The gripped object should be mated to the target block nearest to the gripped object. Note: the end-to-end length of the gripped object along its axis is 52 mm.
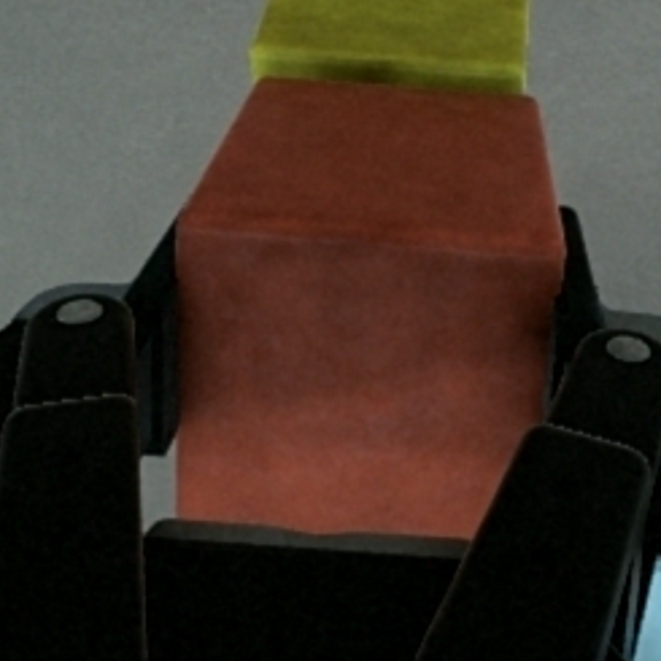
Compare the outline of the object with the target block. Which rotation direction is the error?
Clockwise

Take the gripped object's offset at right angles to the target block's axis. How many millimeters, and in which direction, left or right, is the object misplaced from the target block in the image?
2.5 mm, right

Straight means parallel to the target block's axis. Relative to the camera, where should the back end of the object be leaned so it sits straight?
Away from the camera

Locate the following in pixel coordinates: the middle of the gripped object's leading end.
[390, 212]

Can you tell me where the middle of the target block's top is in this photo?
[386, 154]

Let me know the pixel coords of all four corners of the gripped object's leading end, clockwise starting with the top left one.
[257, 72], [538, 93], [513, 342], [251, 322]

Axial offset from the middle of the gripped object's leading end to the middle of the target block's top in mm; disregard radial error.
13.3 mm

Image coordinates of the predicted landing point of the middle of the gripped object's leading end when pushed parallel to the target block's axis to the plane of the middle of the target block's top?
[399, 157]

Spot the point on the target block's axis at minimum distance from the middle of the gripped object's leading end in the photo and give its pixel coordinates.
[376, 209]
